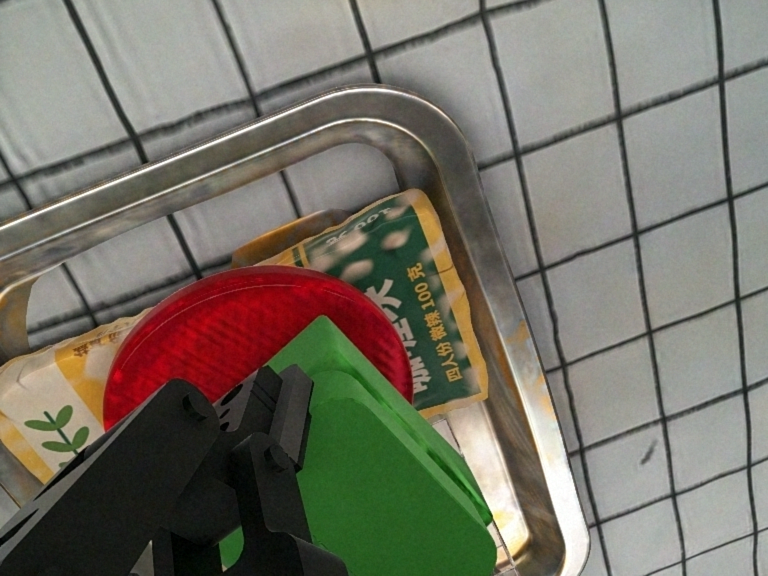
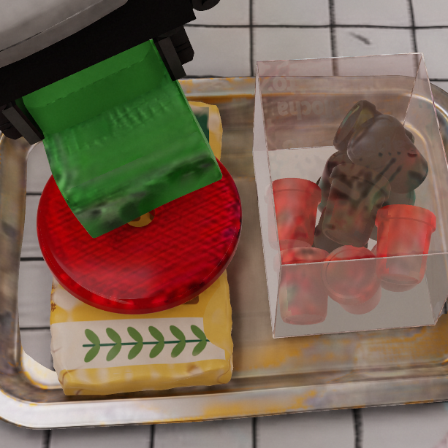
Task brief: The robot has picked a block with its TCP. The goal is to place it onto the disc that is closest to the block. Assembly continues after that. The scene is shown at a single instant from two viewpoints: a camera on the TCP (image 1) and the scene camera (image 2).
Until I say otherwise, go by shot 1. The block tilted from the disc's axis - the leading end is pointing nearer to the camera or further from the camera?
further
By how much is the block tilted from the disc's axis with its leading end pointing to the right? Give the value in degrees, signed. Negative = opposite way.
1
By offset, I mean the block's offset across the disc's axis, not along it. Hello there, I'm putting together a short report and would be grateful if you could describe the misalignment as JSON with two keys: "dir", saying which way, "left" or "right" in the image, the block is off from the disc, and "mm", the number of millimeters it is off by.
{"dir": "right", "mm": 13}
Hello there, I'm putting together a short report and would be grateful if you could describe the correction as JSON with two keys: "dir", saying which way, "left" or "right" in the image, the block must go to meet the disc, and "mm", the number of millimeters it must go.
{"dir": "left", "mm": 13}
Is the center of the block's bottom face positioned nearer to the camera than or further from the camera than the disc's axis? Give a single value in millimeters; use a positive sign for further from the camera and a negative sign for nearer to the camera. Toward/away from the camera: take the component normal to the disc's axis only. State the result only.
-1
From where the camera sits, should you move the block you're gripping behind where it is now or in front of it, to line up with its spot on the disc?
Behind
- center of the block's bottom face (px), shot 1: (316, 461)
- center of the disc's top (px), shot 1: (263, 416)
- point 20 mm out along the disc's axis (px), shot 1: (268, 456)
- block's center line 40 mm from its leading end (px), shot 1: (330, 531)
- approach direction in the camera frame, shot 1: [-0.21, -0.45, 0.87]
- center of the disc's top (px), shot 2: (137, 213)
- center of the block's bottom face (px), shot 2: (138, 158)
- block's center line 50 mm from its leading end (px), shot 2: (99, 91)
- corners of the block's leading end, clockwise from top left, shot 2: (57, 139), (180, 82), (225, 179), (93, 240)
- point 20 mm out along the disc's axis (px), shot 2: (134, 191)
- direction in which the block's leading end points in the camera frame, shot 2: [0.21, 0.52, 0.83]
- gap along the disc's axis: 28 mm
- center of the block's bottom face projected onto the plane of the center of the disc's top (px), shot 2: (142, 189)
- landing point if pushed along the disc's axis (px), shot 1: (304, 405)
